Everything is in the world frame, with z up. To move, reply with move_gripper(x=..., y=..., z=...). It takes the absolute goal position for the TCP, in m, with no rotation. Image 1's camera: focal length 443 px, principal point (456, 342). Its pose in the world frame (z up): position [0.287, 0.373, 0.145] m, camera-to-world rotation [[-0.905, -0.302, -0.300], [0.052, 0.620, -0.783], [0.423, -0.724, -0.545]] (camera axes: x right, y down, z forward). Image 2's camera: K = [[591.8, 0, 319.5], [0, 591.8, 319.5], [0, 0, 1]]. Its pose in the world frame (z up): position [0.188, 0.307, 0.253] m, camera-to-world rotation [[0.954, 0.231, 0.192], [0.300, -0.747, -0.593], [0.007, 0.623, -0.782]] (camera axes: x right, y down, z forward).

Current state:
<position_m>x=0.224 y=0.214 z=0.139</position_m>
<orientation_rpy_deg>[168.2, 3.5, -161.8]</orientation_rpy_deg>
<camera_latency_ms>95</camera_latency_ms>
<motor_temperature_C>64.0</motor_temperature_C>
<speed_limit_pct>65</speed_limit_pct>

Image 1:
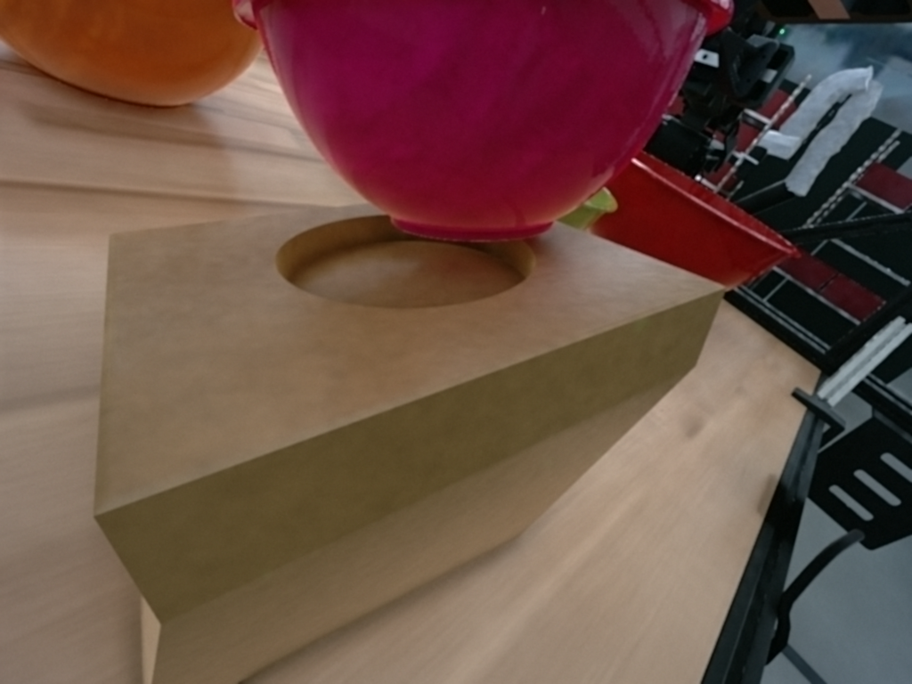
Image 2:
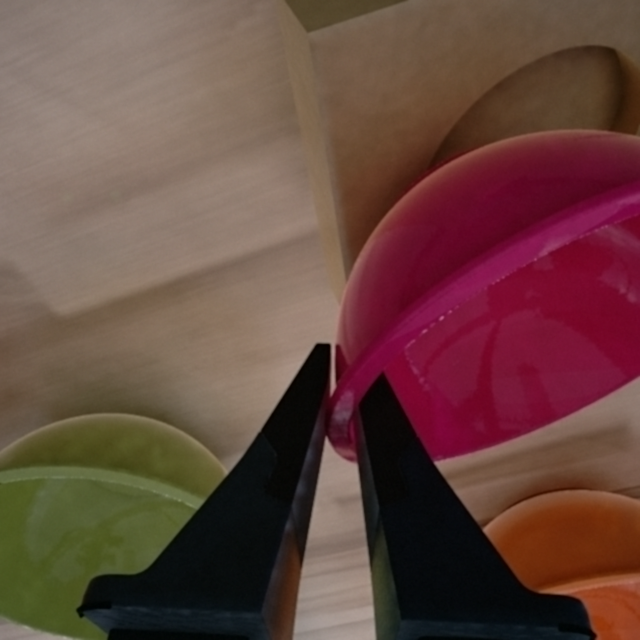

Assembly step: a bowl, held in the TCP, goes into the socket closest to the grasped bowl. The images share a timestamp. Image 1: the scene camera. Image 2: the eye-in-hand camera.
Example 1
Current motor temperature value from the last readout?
64.0 C
